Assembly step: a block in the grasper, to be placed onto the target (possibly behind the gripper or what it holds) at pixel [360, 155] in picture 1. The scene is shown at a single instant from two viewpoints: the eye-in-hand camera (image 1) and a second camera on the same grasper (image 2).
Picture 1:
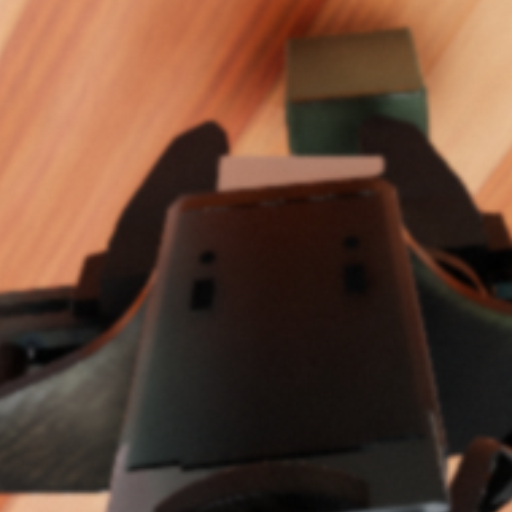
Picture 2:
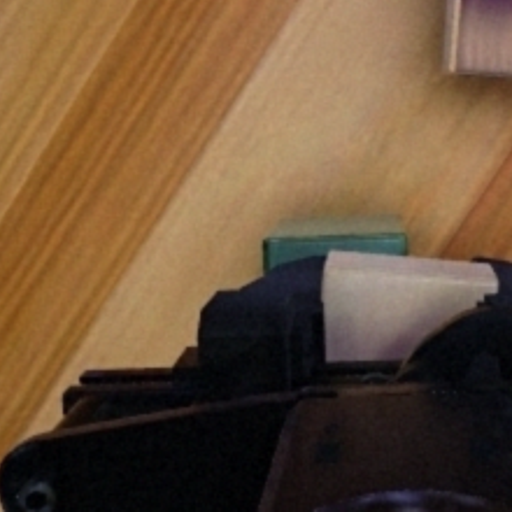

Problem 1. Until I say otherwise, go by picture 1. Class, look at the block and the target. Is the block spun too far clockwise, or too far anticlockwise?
clockwise

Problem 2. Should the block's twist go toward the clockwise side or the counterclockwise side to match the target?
counterclockwise
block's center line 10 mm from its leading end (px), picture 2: [402, 349]

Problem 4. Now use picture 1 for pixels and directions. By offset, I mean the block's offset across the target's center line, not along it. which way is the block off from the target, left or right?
left

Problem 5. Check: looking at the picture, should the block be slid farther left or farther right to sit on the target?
Farther right
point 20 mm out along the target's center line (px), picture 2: [331, 332]

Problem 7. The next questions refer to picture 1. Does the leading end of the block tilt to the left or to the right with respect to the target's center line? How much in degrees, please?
left, 0.5°
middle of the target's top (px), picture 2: [337, 305]
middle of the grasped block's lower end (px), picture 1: [299, 218]
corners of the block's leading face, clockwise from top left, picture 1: [220, 152], [383, 153], [372, 279], [219, 280]
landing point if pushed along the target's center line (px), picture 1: [298, 158]

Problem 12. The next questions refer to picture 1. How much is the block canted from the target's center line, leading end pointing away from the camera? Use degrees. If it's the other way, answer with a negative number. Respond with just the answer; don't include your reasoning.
-0.5
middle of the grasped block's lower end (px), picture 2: [402, 333]
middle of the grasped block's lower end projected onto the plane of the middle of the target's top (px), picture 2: [400, 307]
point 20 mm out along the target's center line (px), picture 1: [368, 217]
